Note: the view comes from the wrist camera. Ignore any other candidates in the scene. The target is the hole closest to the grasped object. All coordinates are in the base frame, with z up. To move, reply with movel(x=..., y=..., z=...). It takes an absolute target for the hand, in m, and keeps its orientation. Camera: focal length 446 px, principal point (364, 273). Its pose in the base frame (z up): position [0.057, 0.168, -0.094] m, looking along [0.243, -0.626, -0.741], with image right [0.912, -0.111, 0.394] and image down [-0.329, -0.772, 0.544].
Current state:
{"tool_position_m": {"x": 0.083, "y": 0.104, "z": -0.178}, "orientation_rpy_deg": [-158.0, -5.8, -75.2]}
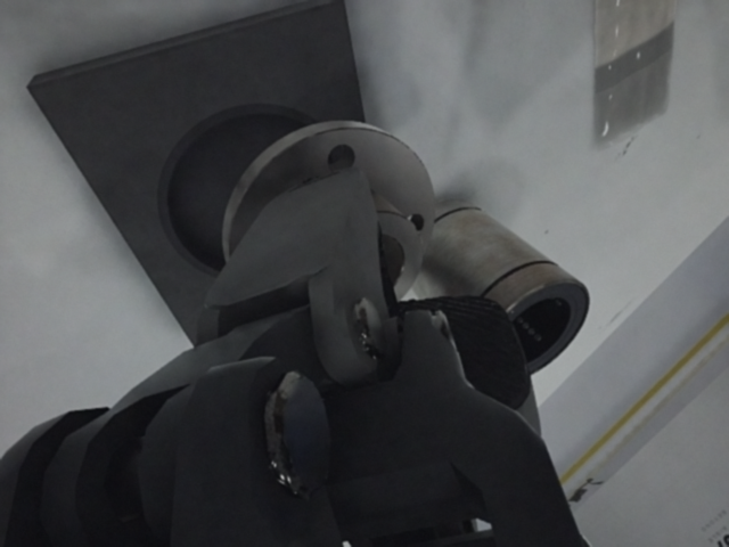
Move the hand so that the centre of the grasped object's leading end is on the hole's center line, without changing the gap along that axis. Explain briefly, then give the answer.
Now at {"x": 0.083, "y": 0.104, "z": -0.178}
Move by {"x": -0.011, "y": -0.011, "z": 0.000}
x: 0.083 - 0.011 = 0.072
y: 0.104 - 0.011 = 0.093
z: -0.178 + 0.000 = -0.178
So: movel(x=0.072, y=0.093, z=-0.178)
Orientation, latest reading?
[-158.0, -5.8, -75.2]
